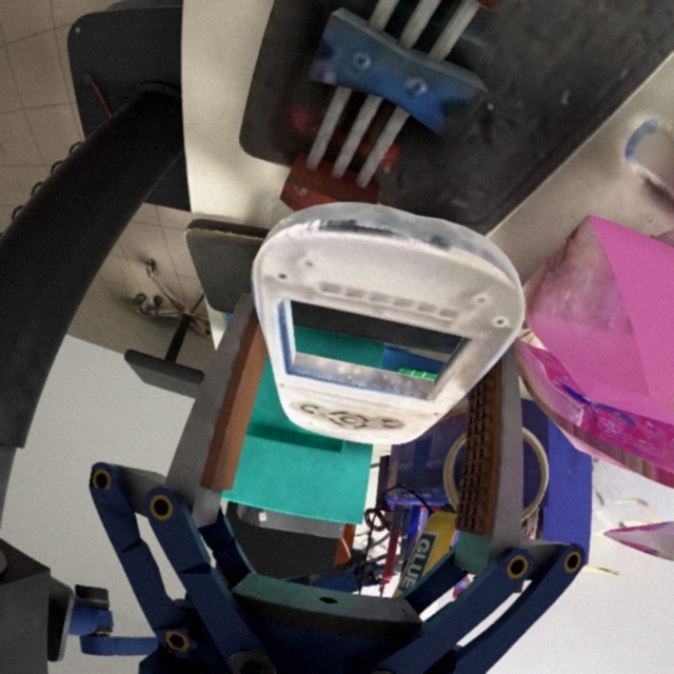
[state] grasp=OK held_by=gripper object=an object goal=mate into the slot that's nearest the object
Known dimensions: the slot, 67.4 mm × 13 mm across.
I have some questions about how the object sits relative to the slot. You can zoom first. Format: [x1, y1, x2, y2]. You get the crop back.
[120, 150, 500, 530]
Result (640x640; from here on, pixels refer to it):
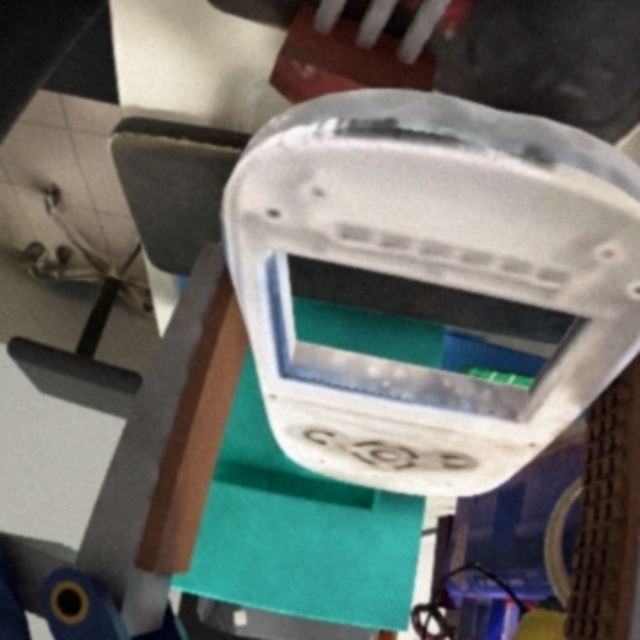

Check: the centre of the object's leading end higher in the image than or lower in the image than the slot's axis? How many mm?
1.0 mm lower

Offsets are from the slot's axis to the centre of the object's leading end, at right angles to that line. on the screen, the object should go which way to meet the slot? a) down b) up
b

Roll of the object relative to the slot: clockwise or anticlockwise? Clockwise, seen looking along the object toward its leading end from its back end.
clockwise

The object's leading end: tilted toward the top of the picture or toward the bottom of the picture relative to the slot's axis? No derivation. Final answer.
down

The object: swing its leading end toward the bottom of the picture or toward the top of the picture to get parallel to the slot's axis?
up

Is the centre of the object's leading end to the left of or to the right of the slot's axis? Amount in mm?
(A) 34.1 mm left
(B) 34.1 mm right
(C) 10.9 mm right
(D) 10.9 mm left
B

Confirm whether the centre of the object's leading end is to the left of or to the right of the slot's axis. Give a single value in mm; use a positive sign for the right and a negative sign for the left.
+34.1
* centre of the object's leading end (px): (385, 476)
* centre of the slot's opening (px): (275, 473)
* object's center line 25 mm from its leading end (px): (394, 449)
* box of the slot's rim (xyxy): [169, 432, 384, 511]
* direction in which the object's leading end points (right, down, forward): [-0.07, 0.55, 0.83]
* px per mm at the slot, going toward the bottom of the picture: 3.1

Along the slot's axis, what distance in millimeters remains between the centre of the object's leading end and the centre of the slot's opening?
Hard to tell from nearly end-on: roughly 0 to 12 mm. A side view would help.
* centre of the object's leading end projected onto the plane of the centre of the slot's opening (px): (383, 478)
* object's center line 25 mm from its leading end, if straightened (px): (395, 458)
